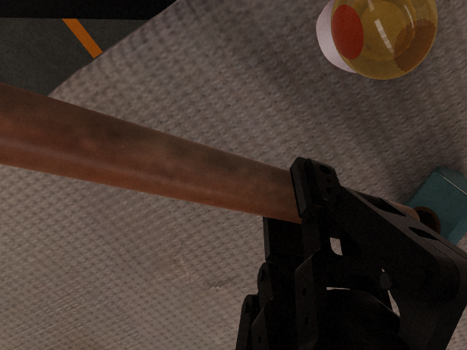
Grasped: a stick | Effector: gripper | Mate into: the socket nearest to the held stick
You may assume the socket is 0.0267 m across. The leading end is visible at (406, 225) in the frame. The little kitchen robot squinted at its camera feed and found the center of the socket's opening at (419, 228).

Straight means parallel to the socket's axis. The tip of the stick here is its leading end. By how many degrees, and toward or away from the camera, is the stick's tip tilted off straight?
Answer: 12 degrees, toward the camera.
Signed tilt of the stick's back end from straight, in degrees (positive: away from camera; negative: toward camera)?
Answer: +12°
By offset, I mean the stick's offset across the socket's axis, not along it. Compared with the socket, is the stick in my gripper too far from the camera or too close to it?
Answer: It's too far from the camera.
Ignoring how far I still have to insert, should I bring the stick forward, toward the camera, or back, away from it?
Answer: I should bring it forward.
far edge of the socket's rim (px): (404, 224)
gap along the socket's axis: 13.6 mm
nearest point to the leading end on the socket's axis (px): (410, 225)
